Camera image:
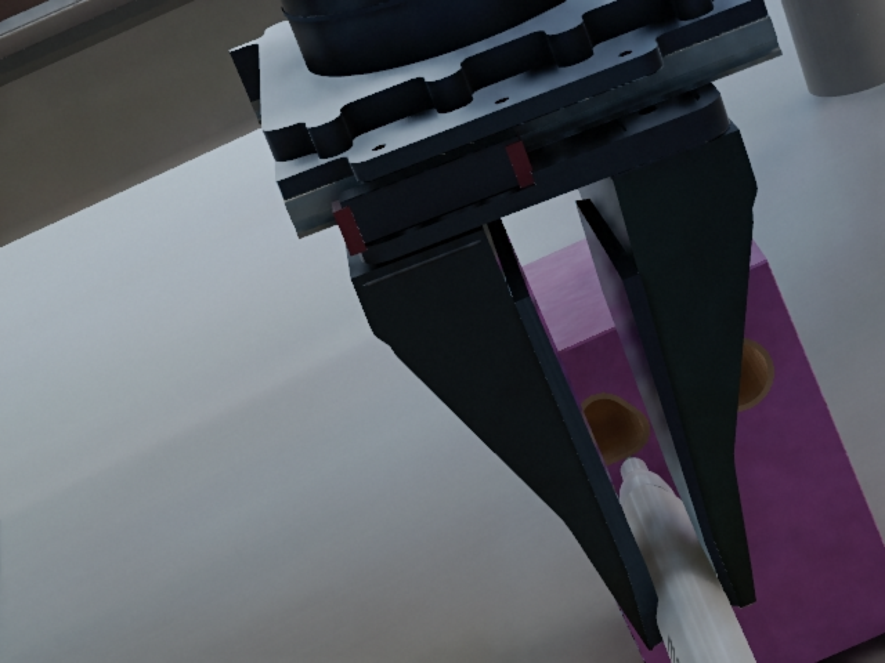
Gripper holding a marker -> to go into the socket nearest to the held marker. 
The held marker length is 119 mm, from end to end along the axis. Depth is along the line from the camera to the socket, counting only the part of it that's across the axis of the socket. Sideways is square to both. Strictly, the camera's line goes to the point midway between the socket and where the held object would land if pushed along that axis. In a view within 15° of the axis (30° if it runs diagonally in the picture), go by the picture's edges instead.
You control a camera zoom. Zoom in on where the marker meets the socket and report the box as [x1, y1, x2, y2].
[540, 330, 760, 550]
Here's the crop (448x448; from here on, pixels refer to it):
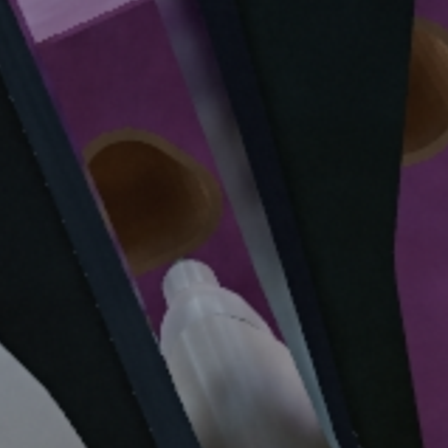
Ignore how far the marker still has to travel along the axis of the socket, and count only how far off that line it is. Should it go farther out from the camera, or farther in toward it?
Farther in toward the camera, 3.8 mm.
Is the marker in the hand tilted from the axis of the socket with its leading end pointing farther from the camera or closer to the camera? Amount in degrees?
0 degrees
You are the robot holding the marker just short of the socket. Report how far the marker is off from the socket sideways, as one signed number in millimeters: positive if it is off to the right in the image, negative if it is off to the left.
+1.7 mm
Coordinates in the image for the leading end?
(180, 263)
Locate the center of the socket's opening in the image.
(137, 205)
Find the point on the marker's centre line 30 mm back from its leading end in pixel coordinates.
(236, 400)
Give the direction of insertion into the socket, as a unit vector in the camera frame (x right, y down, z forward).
[-0.09, -0.35, 0.93]
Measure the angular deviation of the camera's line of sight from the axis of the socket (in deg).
25 degrees
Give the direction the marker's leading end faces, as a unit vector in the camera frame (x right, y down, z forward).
[-0.09, -0.35, 0.93]
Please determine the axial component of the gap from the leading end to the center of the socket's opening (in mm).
7.4 mm
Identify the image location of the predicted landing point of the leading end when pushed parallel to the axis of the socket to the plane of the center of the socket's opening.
(167, 232)
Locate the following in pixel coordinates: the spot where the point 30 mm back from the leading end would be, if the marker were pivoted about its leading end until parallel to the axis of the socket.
(236, 402)
